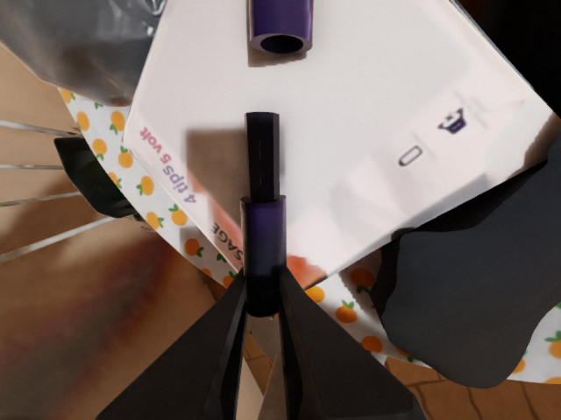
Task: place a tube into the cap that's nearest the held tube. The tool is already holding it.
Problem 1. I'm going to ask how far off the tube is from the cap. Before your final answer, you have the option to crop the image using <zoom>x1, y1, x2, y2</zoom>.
<zoom>80, 0, 340, 260</zoom>
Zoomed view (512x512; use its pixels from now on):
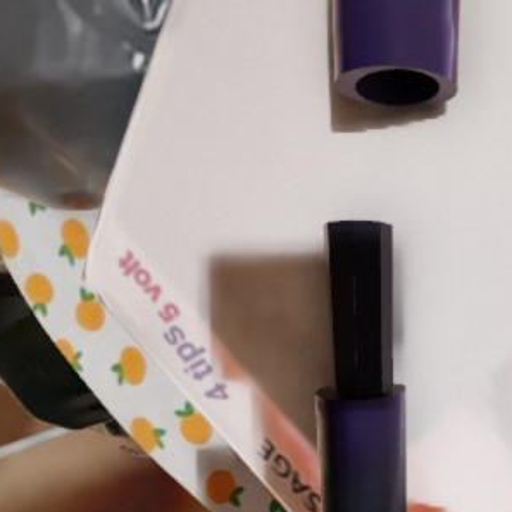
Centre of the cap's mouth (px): (397, 88)
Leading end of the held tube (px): (357, 225)
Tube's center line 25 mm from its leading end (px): (360, 351)
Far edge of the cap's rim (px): (395, 105)
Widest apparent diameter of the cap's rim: 84 px
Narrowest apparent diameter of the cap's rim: 37 px
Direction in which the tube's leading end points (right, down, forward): [0.00, -0.95, -0.31]
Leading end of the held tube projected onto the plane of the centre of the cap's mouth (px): (353, 97)
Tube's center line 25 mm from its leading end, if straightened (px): (361, 350)

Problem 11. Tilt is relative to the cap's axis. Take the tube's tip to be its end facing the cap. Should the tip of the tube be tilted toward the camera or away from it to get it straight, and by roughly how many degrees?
Toward the camera, 2°

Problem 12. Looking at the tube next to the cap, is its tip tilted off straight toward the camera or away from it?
Its tip is tilted off away from the camera.

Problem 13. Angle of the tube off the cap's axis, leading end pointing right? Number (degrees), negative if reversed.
0

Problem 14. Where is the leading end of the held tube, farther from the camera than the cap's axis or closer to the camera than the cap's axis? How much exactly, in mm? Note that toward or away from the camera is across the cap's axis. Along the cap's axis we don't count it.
4 mm farther

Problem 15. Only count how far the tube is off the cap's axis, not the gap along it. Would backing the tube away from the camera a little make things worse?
Yes
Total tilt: 2 deg
